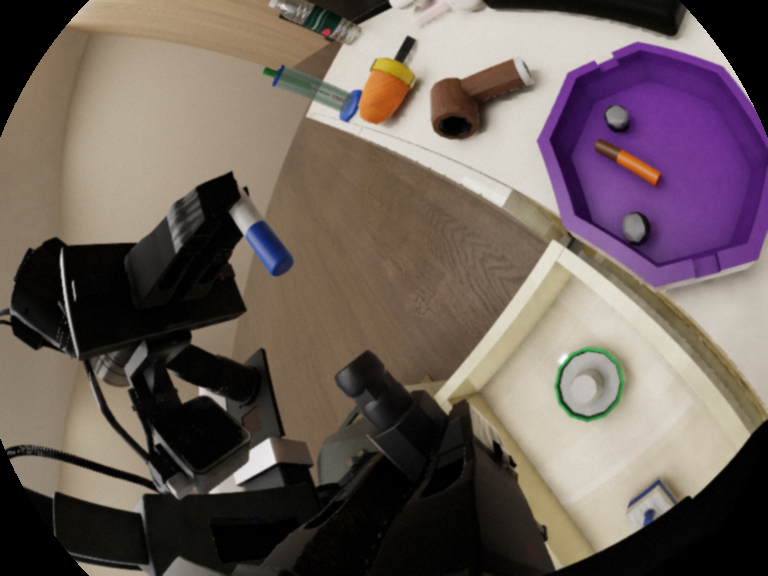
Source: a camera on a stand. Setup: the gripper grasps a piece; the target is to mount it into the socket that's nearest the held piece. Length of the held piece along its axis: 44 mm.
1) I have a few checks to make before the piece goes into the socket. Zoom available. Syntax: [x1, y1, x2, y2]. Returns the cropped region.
[130, 160, 410, 440]
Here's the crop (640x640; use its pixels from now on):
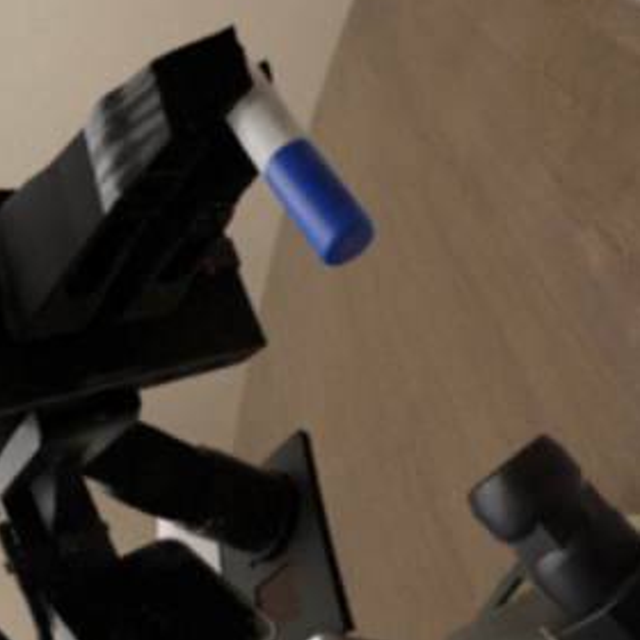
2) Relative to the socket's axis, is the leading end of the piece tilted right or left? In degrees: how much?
0°
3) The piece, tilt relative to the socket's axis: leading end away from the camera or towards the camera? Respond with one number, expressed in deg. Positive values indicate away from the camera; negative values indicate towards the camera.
-1
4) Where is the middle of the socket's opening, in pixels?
(505, 464)
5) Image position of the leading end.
(351, 247)
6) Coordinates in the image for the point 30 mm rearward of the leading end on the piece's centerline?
(251, 105)
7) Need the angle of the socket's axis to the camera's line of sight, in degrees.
89°
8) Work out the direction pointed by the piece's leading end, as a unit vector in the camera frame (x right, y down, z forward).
[0.65, 0.75, -0.14]
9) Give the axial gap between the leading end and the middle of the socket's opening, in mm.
34.9 mm
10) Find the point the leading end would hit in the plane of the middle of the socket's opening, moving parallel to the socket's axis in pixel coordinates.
(515, 455)
